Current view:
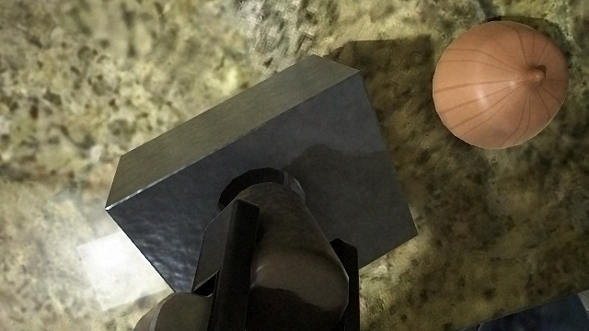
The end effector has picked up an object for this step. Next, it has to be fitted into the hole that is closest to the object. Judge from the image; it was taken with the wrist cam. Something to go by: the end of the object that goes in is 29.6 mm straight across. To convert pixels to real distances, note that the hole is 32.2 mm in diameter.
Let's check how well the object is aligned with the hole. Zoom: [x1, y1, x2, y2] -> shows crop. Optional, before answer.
[170, 121, 380, 331]
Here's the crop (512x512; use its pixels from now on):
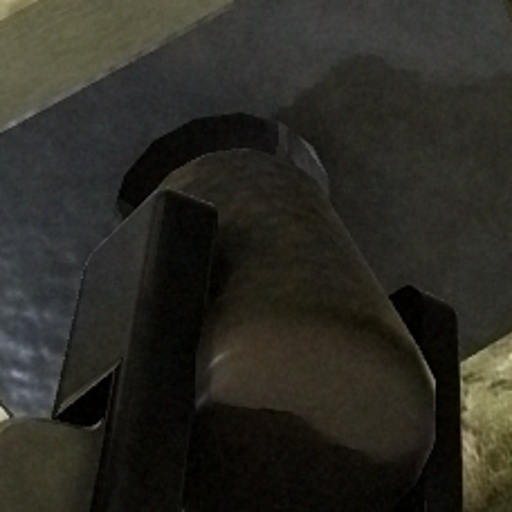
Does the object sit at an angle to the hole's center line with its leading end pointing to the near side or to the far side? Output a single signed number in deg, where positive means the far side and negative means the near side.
3
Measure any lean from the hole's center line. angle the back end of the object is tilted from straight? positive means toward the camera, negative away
+3°
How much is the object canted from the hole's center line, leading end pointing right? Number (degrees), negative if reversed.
2
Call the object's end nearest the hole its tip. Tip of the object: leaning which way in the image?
Right
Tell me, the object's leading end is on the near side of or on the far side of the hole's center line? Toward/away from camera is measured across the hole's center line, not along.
far side
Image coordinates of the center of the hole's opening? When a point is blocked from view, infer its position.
(224, 215)
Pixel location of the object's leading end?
(230, 232)
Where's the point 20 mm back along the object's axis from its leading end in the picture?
(257, 305)
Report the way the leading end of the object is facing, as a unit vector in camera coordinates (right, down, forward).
[-0.24, -0.34, 0.91]
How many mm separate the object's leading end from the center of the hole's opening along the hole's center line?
2 mm
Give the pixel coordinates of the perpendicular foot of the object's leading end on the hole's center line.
(227, 222)
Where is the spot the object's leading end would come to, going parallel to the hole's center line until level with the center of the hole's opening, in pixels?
(228, 226)
